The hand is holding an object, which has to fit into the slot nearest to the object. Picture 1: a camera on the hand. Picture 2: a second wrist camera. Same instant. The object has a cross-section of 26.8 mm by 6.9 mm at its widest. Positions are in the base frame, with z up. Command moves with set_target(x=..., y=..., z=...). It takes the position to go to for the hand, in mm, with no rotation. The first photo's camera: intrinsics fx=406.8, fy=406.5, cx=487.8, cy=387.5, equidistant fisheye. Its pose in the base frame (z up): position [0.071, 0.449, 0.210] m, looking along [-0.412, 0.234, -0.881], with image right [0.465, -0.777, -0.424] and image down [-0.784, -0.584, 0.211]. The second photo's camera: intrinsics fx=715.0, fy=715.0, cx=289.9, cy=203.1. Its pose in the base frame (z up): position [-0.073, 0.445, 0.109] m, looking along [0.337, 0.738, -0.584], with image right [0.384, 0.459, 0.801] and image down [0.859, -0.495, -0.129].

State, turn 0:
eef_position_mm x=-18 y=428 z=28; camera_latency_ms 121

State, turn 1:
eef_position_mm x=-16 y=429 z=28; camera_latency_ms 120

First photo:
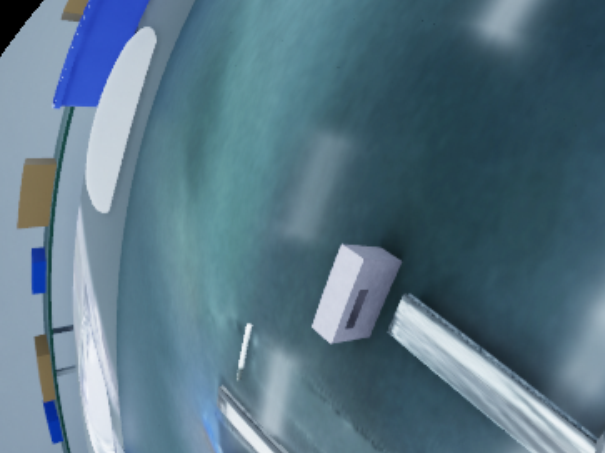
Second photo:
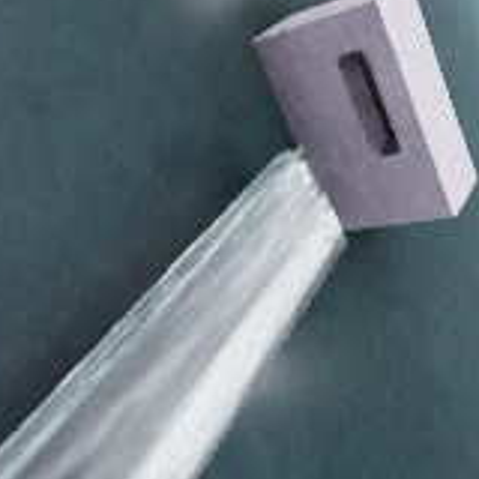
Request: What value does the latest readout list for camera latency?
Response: 120 ms
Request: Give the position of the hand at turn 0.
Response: x=-18 y=428 z=28
